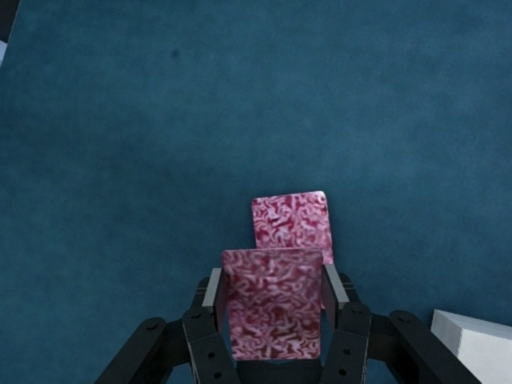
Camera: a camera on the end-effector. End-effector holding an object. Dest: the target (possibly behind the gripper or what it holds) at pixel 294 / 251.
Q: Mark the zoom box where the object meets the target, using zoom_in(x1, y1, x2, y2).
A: zoom_in(160, 104, 440, 384)
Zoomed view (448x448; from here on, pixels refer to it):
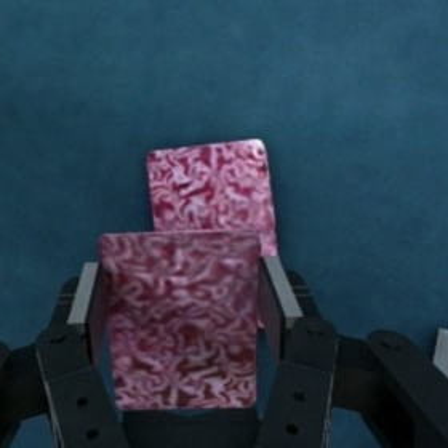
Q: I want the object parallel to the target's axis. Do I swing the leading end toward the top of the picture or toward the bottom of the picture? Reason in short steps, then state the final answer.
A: Leading end at [184, 324]
10 mm back along its center line: [185, 344]
If it were straight, that would be at [182, 332]
The difference has a component of 12.1 px toward the bottom of the picture
At about 2.73 px/mm, that's 12.1 / 2.73 = 4.4 mm
Its rear end leans asin(4.4 / 10) = 26° that way, so its leading end points toward the top of the picture
=> down
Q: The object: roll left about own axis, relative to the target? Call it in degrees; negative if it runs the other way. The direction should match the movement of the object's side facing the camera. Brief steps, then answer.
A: Across its leading end, its midline runs from [111, 328] to [257, 321]
Matched to the target, that would run from [112, 331] to [257, 317]
So it's rolled about 4° right
=> -4
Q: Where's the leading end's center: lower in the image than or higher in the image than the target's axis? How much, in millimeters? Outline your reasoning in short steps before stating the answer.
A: Leading end at [184, 324], target at [215, 236]
Gap along the axis ≈ 43.2 mm
Pushed straight on, it lands at [190, 296]
Its miss has a component of 61.1 px toward the bottom of the picture
Scale that way ≈ 2.1 px/mm
Offset = 61.1 / 2.1 = 29.1 mm
=> lower, 29.1 mm
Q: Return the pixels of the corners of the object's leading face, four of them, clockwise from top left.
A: [98, 235], [258, 226], [256, 400], [122, 405]
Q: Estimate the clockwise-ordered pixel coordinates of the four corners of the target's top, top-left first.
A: [145, 151], [265, 137], [288, 326], [165, 334]
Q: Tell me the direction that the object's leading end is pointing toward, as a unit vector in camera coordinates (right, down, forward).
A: [0.01, -0.39, 0.92]
